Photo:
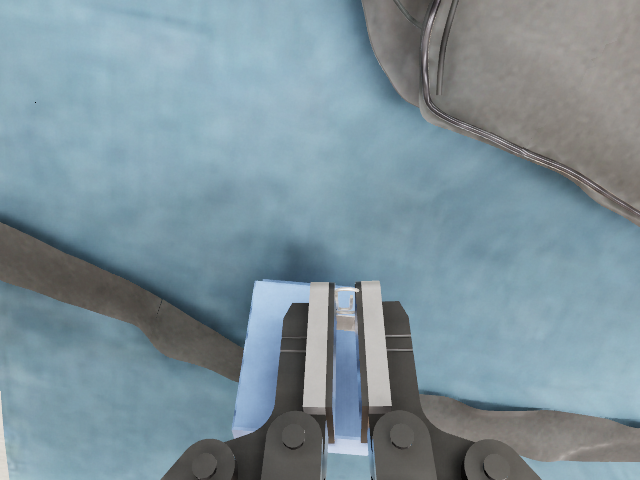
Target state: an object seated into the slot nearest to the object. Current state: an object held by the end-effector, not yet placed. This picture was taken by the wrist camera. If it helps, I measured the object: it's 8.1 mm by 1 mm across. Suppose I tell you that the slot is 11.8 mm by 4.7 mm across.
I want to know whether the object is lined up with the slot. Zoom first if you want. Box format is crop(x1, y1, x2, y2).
crop(270, 240, 390, 360)
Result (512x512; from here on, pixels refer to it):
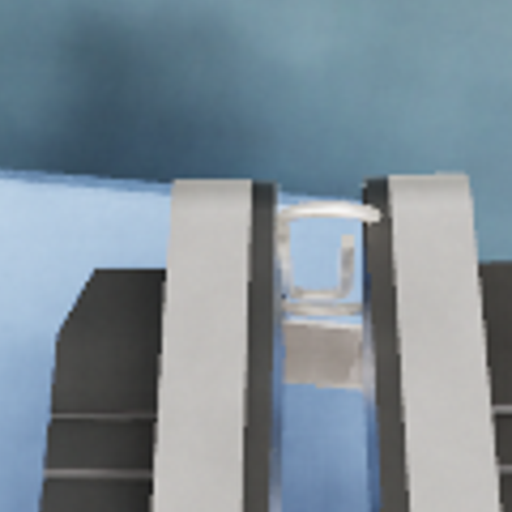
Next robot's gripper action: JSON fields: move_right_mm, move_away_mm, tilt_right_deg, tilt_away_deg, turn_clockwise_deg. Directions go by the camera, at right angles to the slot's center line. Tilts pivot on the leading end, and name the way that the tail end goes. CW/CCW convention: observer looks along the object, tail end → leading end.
{"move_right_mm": -0.9, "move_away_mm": 1.5, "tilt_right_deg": 3, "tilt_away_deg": 15, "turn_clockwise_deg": 3}
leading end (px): (321, 311)
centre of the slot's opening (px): (299, 351)
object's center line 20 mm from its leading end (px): (322, 246)
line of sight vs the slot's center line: 25 deg
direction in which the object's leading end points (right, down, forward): [0.05, 0.35, 0.94]
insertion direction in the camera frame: [-0.08, 0.55, 0.83]
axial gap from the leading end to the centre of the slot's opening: 10.8 mm
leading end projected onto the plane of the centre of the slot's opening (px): (305, 371)
